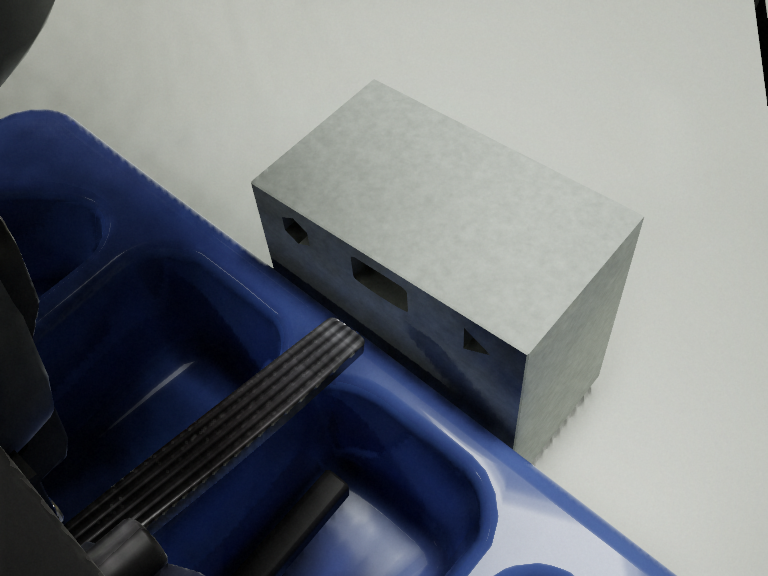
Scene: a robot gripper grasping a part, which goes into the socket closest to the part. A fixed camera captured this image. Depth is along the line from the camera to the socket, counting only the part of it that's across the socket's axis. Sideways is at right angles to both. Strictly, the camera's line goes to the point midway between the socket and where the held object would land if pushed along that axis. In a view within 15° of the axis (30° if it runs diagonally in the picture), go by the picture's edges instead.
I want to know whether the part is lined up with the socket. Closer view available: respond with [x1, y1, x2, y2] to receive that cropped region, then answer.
[230, 150, 530, 450]
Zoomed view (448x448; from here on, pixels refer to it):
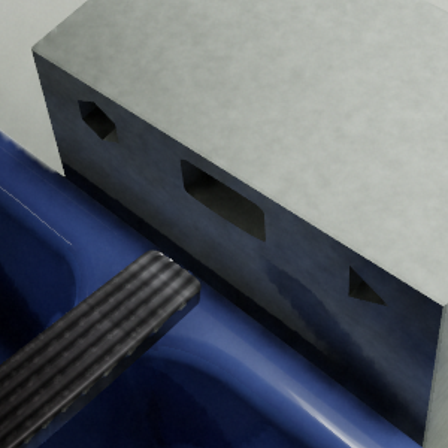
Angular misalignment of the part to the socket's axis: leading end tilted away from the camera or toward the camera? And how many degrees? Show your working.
If it were straight, the part would be seen about 69° from end-on
It's seen about 62° from end-on
Its back end leans 69 - 62 = 7° toward the camera, so its leading end points away from the camera
So: 7° away
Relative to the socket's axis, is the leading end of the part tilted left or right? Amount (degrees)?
5° right
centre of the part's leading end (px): [178, 273]
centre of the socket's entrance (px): [222, 200]
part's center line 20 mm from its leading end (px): [89, 345]
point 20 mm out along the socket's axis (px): [143, 280]
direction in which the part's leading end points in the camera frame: [0.66, -0.53, 0.53]
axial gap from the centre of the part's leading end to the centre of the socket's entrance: 15.0 mm
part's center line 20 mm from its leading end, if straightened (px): [93, 358]
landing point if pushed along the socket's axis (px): [236, 213]
